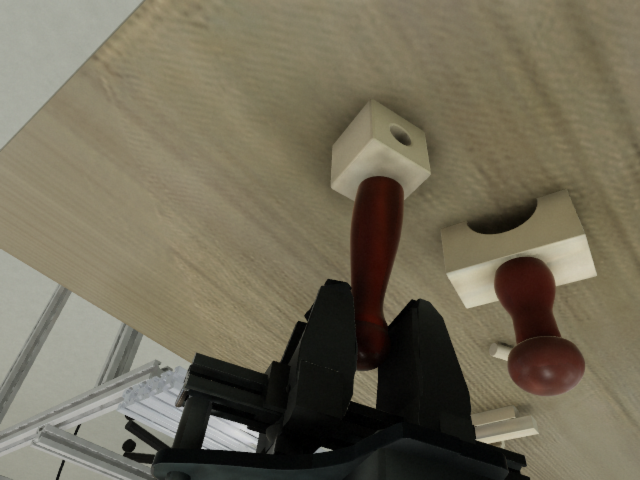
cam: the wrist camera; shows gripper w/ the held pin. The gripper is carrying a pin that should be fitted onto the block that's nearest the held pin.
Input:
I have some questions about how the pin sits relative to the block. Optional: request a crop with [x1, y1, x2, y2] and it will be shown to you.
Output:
[290, 100, 560, 370]
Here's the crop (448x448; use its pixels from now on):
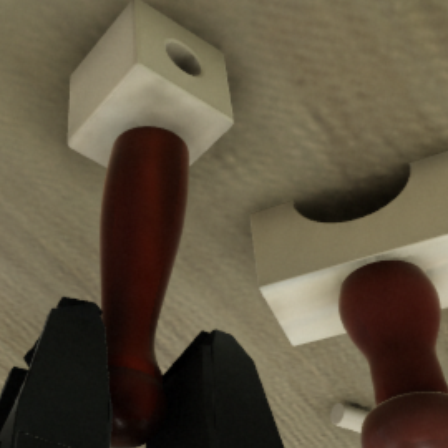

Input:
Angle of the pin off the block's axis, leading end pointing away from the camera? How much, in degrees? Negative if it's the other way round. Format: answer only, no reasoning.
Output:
-11

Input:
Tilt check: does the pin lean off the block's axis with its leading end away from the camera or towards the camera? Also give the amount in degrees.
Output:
11 degrees towards

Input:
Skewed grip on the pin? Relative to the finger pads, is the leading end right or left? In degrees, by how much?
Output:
1 degree left

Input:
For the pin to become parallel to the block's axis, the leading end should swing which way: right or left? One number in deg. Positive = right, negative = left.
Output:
-6

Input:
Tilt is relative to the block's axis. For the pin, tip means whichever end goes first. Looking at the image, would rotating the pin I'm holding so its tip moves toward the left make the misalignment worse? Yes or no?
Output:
No

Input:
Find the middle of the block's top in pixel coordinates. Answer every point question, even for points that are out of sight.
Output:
[148, 136]

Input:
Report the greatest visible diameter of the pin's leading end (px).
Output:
78

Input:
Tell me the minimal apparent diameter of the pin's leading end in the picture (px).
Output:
49

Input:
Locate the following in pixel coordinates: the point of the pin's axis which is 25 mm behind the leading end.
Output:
[139, 238]

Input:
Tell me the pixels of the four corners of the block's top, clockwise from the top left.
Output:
[137, 64], [236, 125], [158, 199], [65, 147]

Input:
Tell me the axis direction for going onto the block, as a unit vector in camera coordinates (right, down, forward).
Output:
[0.08, -0.71, 0.70]

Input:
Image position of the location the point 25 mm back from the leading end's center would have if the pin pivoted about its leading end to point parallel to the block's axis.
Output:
[151, 225]

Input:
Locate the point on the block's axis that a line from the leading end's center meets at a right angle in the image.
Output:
[148, 149]

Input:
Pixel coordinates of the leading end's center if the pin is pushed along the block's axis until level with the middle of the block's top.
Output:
[150, 136]

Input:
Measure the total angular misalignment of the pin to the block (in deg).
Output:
12
